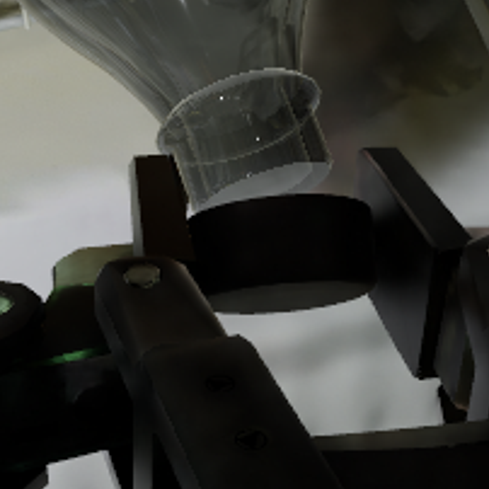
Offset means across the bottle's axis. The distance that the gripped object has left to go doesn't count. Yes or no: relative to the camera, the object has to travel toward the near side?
No
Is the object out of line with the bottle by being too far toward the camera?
Yes
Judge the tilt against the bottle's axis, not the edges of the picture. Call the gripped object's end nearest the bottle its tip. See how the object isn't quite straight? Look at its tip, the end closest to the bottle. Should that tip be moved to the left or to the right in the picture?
Left
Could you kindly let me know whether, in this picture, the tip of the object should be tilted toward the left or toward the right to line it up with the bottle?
The tip should be tilted toward the left.
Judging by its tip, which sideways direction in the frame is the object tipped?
Right
